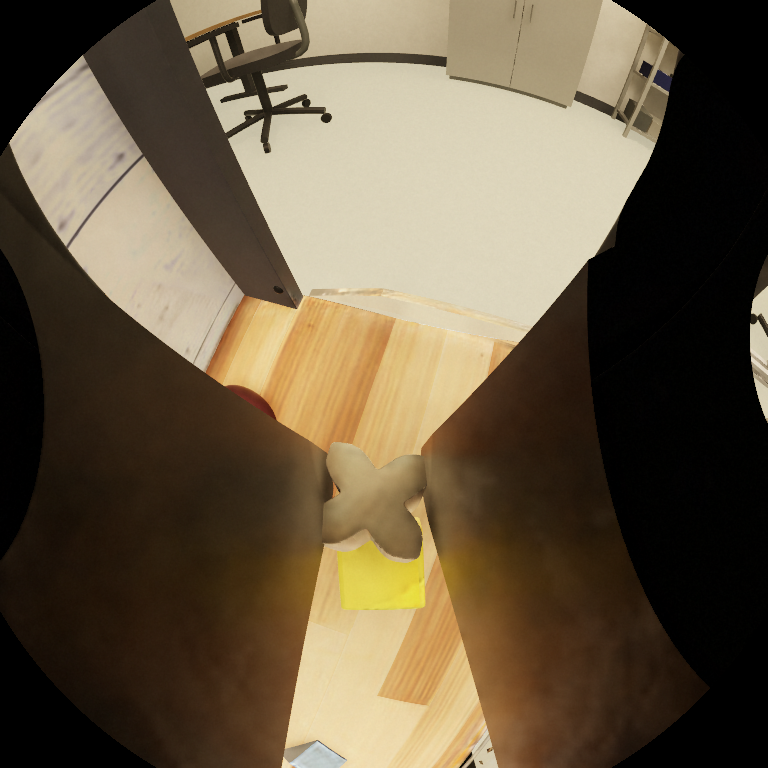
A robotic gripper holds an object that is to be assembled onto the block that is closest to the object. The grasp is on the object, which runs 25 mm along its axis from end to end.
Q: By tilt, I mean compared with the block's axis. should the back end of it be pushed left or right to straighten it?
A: left
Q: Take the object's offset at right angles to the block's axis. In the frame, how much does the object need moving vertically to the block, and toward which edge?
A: 20 mm, toward the bottom edge
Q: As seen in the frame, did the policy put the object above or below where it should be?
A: Above
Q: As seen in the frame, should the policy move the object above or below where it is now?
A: Below
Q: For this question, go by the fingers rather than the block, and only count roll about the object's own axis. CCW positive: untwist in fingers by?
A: +13°
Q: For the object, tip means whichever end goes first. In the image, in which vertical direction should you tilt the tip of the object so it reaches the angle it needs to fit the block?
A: Up
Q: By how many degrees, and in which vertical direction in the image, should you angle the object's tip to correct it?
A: 18° up
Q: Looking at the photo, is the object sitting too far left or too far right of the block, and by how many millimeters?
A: Too far left, 1 mm
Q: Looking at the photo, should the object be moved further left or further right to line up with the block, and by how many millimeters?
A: Further right, 1 mm
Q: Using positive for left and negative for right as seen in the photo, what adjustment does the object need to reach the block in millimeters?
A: -1 mm
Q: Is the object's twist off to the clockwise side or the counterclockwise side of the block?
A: clockwise
